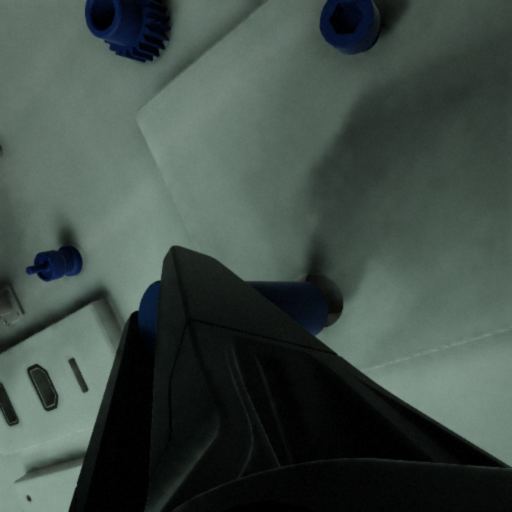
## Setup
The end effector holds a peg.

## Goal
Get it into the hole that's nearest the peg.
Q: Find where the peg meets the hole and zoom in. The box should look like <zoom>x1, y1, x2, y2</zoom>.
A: <zoom>260, 260, 370, 370</zoom>
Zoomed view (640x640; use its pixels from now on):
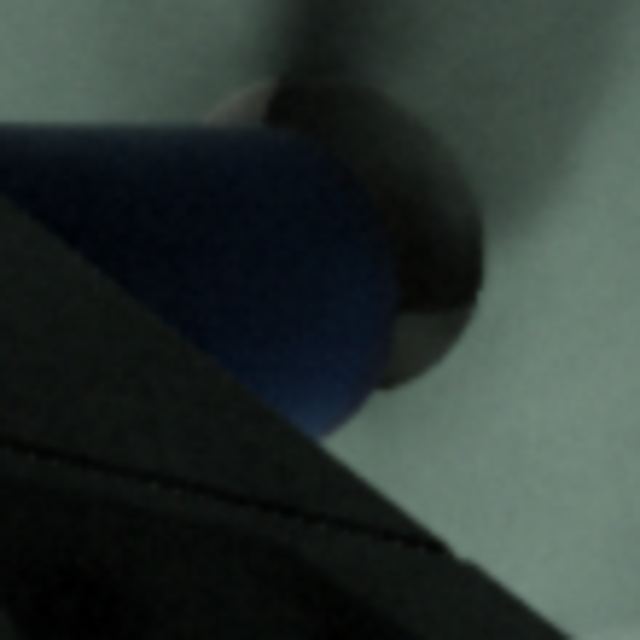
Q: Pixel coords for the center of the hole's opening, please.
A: x=321, y=237
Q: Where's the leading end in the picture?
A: x=266, y=287
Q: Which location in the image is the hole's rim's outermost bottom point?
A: x=316, y=393
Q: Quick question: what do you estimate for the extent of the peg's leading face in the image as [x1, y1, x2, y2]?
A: [141, 126, 403, 451]
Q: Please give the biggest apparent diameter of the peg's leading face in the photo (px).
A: 328
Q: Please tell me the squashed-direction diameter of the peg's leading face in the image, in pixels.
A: 261
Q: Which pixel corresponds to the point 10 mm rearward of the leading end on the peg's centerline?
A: x=135, y=296
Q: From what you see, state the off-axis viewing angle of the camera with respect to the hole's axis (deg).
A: 26
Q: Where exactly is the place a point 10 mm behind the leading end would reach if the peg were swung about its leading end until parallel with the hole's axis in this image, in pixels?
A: x=189, y=354
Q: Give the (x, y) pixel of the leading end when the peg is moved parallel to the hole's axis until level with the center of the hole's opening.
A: x=320, y=241
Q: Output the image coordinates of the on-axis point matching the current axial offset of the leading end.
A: x=267, y=284
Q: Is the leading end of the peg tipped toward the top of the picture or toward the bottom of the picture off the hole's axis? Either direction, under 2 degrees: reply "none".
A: Down
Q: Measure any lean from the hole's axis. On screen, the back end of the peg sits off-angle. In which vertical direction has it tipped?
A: Up
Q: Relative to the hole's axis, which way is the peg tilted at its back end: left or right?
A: Left
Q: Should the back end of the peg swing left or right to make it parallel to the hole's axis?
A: Right
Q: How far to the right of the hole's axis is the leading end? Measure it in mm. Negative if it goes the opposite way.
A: 0
